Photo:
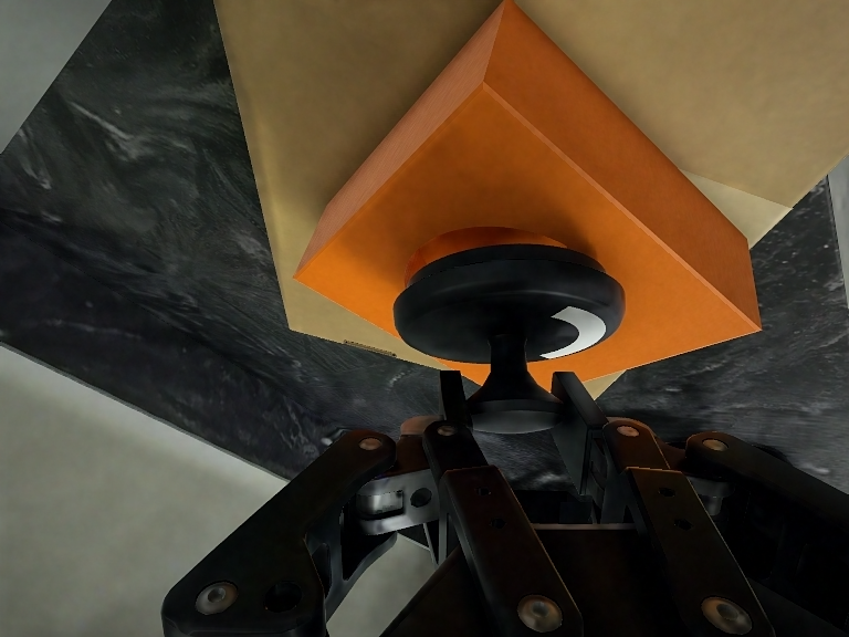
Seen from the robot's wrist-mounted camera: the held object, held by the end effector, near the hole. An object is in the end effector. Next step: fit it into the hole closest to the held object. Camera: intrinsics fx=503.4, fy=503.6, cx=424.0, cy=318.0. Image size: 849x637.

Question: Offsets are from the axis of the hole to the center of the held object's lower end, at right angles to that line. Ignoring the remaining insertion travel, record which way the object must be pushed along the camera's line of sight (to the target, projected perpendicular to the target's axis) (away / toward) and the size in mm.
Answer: Away, 18.1 mm
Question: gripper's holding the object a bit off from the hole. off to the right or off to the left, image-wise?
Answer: to the right
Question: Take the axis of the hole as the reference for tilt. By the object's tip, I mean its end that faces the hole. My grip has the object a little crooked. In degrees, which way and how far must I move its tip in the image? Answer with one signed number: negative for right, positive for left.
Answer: -12°
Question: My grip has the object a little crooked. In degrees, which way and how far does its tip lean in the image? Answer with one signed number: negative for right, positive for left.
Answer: 12°
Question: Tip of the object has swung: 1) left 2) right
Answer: 1
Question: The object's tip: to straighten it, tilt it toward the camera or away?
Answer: Away, by 13°.
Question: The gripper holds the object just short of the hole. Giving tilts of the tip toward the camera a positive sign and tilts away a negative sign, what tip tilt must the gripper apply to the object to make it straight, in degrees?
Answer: -13°
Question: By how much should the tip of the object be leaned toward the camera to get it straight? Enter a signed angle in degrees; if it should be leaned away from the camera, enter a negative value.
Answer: -13°
